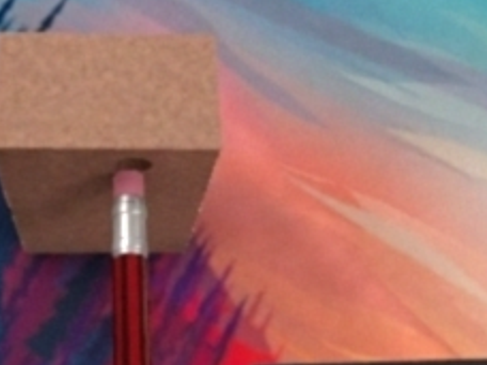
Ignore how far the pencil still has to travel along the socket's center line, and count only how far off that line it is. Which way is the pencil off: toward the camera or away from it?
Away from the camera, 4.8 mm.
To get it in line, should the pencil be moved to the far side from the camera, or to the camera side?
To the camera side, 4.8 mm.
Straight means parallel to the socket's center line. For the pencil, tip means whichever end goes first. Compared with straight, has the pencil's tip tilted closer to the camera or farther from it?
Farther from the camera.
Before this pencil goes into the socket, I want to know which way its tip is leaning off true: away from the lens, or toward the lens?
Away from the lens
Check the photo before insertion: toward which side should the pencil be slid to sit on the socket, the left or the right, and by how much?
The right, 1.3 mm
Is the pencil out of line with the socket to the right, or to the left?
left
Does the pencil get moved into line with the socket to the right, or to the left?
right
